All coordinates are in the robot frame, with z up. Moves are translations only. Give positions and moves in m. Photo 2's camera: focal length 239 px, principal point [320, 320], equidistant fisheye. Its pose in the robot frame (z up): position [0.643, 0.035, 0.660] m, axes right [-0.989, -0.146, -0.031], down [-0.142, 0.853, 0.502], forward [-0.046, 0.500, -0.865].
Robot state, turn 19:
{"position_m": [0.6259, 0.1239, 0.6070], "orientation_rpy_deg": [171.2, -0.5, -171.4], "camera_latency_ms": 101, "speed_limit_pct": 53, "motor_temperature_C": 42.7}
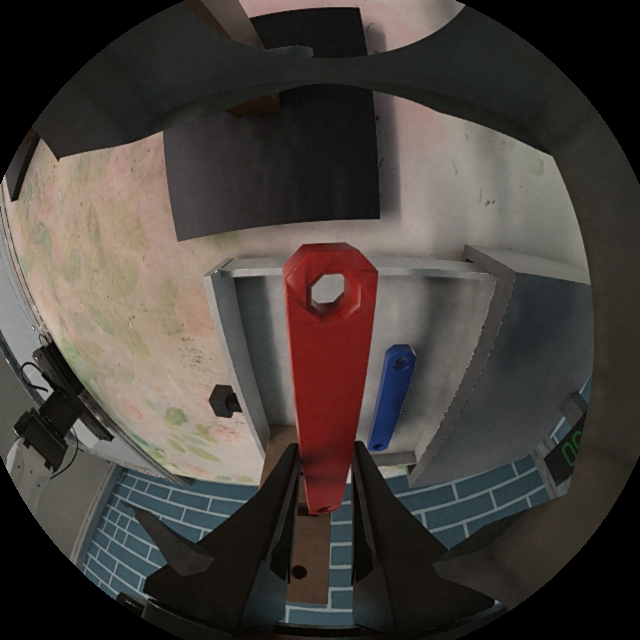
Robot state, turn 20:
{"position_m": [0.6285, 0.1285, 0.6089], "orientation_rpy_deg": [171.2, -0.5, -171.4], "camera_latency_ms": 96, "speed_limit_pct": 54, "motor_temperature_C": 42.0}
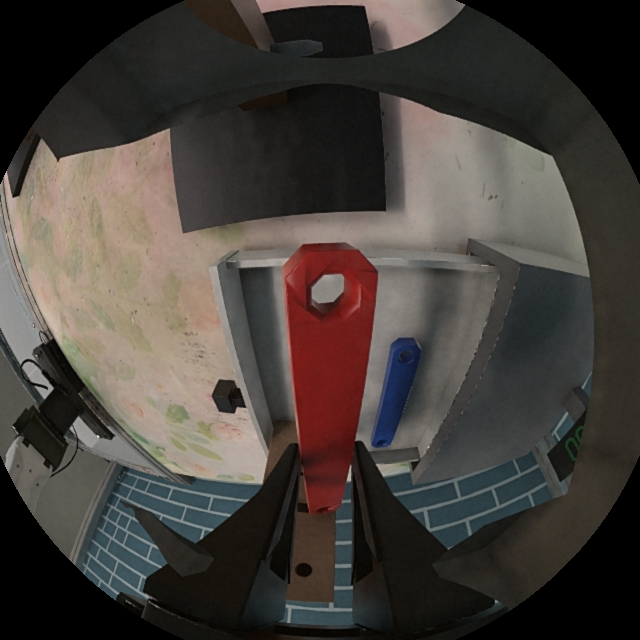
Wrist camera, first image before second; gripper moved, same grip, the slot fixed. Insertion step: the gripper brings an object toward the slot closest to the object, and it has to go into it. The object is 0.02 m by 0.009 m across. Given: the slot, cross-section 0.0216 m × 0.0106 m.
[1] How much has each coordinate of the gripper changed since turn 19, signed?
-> [0.0026, 0.0046, 0.0019]

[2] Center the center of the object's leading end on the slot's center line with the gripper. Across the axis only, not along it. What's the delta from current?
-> [0.0106, 0.0018, -0.0028]

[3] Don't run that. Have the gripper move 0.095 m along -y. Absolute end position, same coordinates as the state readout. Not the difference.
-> [0.6285, 0.0335, 0.6089]
